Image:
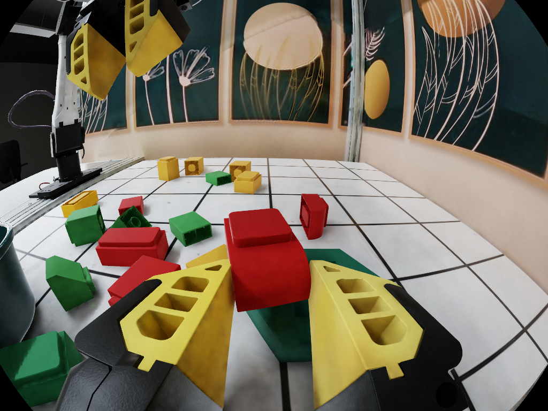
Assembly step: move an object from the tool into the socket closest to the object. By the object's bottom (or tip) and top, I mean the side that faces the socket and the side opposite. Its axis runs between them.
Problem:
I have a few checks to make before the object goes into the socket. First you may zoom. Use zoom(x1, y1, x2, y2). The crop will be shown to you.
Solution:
zoom(140, 100, 440, 400)
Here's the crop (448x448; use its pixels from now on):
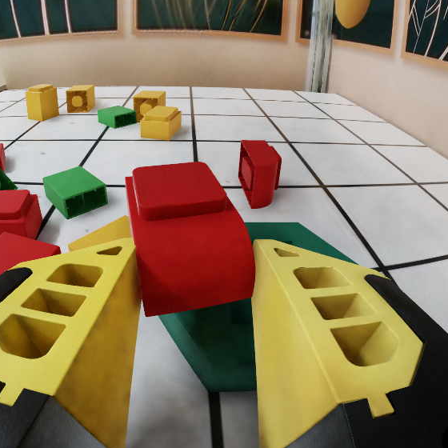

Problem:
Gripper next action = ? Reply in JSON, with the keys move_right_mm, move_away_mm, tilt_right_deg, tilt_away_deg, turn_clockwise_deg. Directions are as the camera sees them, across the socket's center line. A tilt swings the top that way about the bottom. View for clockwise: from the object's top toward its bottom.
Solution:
{"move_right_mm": 32.1, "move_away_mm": 17.0, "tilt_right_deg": 0, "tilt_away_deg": 1, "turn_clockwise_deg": 16}

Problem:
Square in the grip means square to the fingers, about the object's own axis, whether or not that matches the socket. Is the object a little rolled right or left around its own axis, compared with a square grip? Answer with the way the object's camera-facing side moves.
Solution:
right
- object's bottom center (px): x=182, y=255
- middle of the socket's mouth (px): x=267, y=276
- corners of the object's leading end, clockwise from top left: x=128, y=220, x=207, y=211, x=253, y=296, x=145, y=317
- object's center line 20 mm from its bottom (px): x=182, y=205
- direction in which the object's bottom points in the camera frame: [-0.02, 0.91, 0.41]
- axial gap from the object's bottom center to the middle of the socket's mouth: 22 mm
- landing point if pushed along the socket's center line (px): x=182, y=298
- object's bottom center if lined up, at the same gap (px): x=275, y=234
